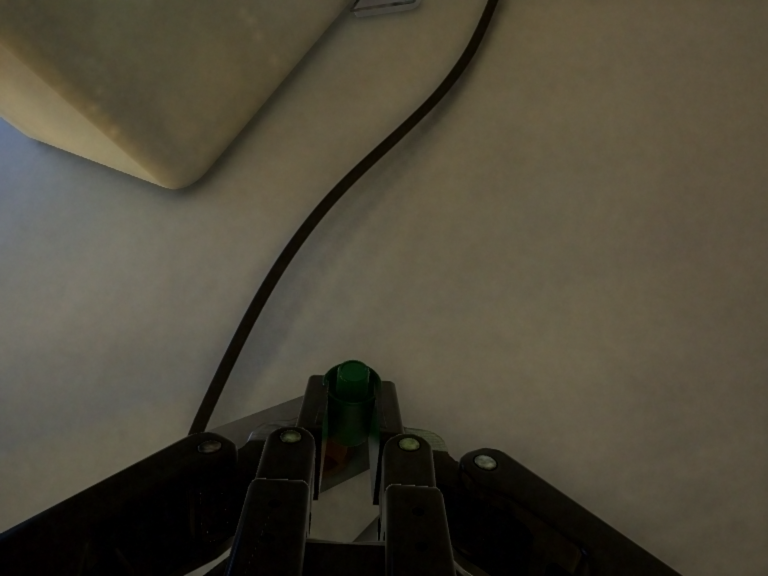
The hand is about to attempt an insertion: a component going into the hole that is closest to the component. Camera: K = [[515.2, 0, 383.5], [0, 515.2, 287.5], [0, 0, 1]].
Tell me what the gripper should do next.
Tilt the component's tail end 4.3° away from the viewer, pivoting on its leading end. Shift the component 11.4 mm to the left and 5.4 mm toward the viewer. Then push it straight in.
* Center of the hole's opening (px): [312, 444]
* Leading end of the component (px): [348, 428]
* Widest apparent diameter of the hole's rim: 70 px
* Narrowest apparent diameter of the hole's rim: 54 px
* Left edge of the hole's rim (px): [277, 443]
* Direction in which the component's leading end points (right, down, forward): [-0.10, 0.81, 0.57]
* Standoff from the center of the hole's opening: 3.0 mm
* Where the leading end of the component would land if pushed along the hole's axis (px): [347, 434]
